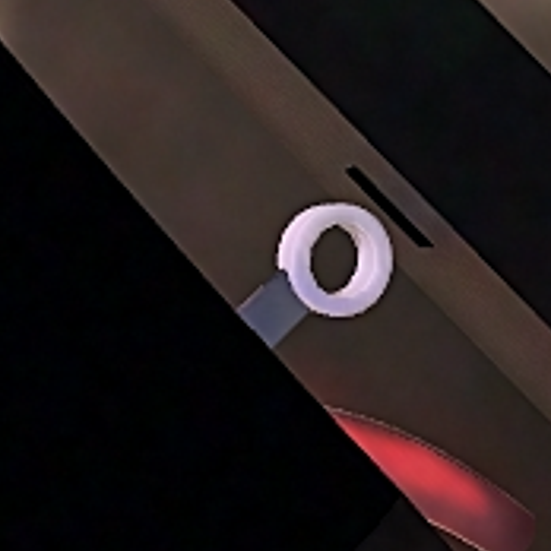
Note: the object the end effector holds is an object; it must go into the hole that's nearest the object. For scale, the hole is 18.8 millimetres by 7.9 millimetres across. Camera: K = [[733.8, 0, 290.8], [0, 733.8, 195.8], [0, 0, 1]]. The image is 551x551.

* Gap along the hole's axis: 3.6 mm
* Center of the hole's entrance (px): [388, 207]
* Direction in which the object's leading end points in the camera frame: [0.71, -0.66, 0.25]
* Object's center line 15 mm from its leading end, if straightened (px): [308, 286]
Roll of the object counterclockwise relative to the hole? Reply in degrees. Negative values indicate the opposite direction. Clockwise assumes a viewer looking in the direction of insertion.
-12
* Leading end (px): [372, 222]
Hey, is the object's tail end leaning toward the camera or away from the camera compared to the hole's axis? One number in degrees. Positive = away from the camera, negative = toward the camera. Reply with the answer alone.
-4
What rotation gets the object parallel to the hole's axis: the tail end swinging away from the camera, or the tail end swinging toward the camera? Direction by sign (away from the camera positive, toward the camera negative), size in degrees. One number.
+4
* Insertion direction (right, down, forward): [0.71, -0.69, 0.18]
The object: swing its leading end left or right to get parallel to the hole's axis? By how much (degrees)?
1° left
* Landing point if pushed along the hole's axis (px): [387, 207]
